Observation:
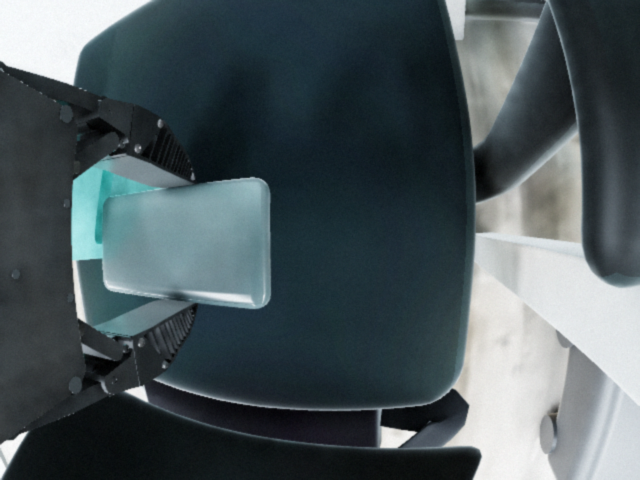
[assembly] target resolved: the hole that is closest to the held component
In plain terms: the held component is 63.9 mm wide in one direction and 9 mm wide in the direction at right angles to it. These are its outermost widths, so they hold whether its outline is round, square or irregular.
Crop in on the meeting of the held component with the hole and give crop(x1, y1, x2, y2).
crop(0, 70, 360, 430)
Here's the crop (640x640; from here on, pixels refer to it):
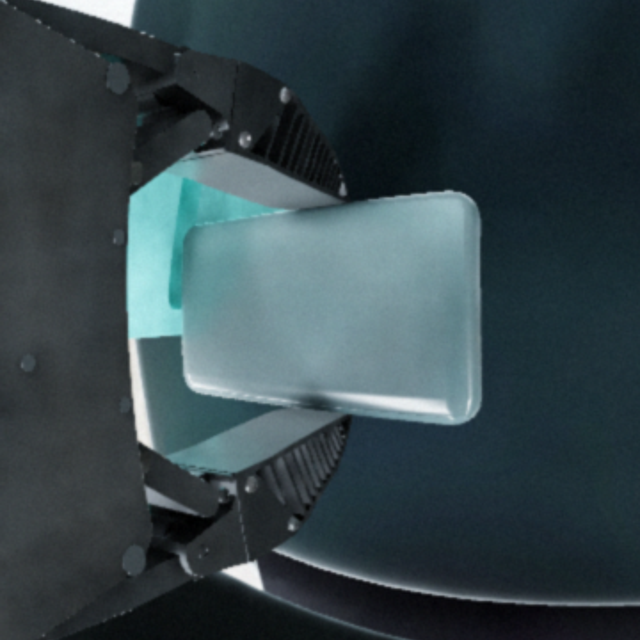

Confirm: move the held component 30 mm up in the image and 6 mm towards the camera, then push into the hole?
No. Swing the held component's back end 12 deg down in the image, pivoting on its leading end. Then make that move, and guide it straight in.
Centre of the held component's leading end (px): x=186, y=308
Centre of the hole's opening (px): x=185, y=228
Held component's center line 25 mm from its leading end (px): x=223, y=308
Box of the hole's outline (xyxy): [168, 145, 205, 309]
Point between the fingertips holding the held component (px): x=326, y=307
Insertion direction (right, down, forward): [-0.94, -0.19, 0.29]
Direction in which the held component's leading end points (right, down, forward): [-0.96, 0.01, 0.28]
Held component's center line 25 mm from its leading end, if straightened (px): x=222, y=322
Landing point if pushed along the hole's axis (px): x=176, y=304
